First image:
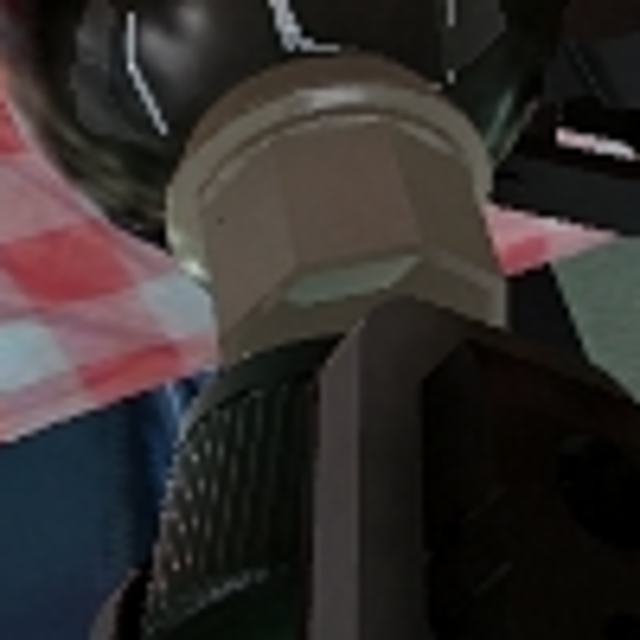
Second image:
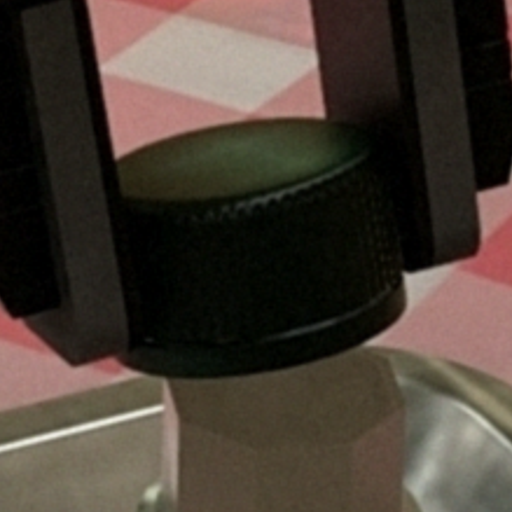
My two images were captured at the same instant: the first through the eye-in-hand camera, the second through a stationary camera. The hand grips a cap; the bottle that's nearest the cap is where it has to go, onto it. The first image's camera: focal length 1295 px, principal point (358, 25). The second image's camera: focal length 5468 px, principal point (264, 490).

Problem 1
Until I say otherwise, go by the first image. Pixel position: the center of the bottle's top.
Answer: (367, 347)
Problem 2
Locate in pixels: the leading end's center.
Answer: (376, 458)
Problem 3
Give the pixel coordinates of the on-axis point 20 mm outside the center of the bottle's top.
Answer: (426, 588)
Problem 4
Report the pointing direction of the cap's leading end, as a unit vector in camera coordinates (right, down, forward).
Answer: [0.07, -0.61, 0.79]
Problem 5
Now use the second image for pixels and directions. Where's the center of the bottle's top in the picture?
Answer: (283, 387)
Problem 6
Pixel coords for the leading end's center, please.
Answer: (259, 327)
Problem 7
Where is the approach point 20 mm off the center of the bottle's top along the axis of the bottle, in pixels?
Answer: (288, 209)
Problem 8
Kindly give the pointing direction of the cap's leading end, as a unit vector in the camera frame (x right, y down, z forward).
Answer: [0.16, 0.93, 0.33]
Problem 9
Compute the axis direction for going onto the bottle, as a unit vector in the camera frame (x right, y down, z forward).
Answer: [-0.02, 0.86, 0.51]
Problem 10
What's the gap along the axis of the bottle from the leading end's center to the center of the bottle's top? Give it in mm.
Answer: 7.8 mm
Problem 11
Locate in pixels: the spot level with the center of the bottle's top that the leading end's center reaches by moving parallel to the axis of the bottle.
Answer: (257, 396)
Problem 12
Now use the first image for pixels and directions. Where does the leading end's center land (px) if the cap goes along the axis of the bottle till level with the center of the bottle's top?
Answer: (356, 373)
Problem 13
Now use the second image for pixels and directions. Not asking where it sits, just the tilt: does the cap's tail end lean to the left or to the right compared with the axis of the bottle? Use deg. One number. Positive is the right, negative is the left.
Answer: -10.8
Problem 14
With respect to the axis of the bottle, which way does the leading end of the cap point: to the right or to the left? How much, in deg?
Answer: Right, 10.8 degrees
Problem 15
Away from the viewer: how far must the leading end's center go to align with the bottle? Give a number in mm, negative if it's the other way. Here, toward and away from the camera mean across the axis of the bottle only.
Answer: 1.9
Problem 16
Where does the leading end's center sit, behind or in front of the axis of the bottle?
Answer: In front
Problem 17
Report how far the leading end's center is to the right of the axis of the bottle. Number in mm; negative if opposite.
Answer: -2.6
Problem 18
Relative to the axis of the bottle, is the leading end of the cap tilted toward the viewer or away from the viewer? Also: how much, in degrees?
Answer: Toward, 10.9 degrees
